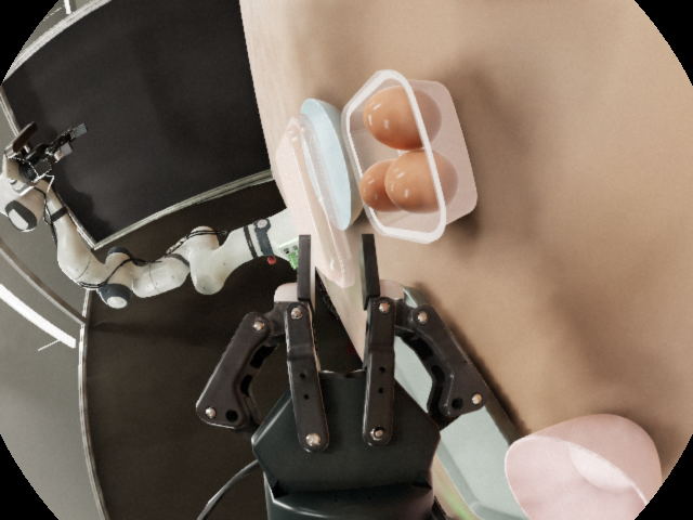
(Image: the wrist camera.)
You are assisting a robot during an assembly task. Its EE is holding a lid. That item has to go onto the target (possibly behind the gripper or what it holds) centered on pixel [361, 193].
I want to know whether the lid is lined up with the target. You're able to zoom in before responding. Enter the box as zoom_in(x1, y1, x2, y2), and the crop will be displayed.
zoom_in(220, 110, 460, 350)
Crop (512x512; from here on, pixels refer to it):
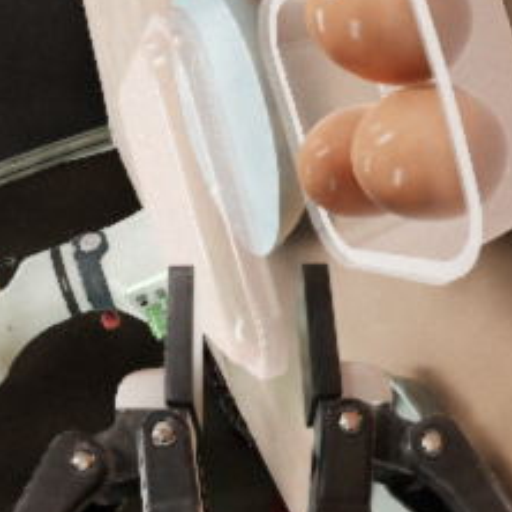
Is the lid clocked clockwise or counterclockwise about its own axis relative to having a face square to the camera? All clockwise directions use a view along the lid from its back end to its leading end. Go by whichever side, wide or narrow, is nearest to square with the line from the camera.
Clockwise
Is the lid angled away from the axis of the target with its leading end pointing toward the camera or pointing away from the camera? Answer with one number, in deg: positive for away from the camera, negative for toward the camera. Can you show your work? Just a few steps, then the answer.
If it were straight, the lid would be seen about 79° from end-on
It's seen about 78° from end-on
Its back end leans 79 - 78 = 1° toward the camera, so its leading end points away from the camera
Final answer: +1
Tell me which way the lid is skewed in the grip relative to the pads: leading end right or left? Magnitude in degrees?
68° right
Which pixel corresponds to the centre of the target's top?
(302, 177)
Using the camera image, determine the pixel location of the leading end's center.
(200, 194)
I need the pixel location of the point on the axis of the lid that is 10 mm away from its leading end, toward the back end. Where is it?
(170, 204)
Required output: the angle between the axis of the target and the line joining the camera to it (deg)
69
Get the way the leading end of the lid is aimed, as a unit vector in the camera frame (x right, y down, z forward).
[0.91, -0.34, 0.25]
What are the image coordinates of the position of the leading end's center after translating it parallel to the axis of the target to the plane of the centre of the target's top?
(298, 164)
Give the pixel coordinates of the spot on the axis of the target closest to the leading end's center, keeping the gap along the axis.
(205, 207)
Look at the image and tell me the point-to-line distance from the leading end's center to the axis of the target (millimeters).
4.3
